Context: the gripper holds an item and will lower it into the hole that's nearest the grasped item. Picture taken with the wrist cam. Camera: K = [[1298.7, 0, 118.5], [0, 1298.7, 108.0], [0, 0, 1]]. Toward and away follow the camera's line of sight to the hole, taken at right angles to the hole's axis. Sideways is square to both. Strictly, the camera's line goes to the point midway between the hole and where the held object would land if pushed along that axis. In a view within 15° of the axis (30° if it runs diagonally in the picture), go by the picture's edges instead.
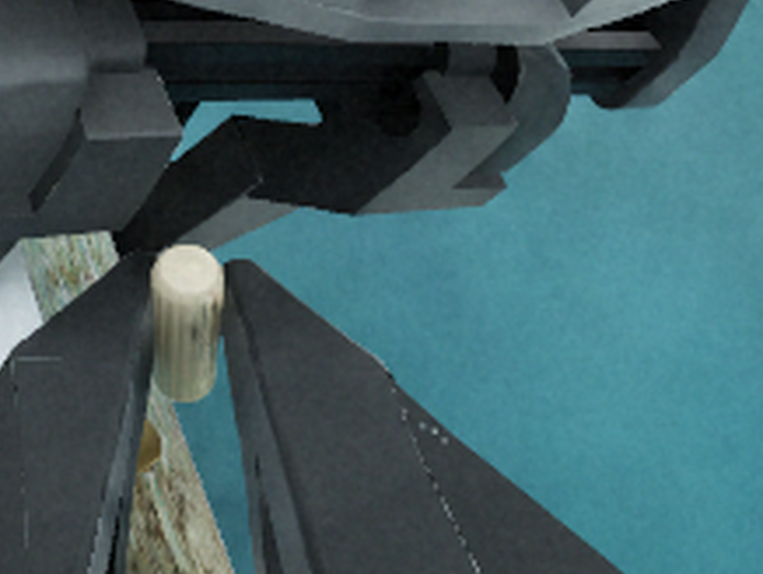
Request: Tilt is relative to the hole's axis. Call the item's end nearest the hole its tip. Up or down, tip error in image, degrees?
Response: Down 20°
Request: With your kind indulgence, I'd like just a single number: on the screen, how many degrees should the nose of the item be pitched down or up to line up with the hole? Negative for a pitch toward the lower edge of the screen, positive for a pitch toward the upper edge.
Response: +20°
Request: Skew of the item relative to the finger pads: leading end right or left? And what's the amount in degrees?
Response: 0°
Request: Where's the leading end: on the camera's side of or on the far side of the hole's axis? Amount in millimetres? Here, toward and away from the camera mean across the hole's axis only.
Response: camera's side, 1.5 mm
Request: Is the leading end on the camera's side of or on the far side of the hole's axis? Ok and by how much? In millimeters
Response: camera's side, 1.5 mm
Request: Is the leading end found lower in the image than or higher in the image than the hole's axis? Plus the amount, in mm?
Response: higher, 1.7 mm
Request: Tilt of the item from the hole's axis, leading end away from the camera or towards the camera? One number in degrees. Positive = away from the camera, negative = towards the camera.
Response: 18
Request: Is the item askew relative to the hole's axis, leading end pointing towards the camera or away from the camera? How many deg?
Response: away, 18°
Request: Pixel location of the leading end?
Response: [183, 381]
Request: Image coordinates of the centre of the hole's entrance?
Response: [135, 442]
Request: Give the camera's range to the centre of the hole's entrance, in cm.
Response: 17.7 cm
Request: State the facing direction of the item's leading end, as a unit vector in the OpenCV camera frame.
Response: [0.02, 0.66, 0.75]
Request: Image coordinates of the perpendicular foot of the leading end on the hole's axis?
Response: [199, 384]
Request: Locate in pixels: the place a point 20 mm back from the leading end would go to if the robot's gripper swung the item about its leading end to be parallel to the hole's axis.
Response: [267, 302]
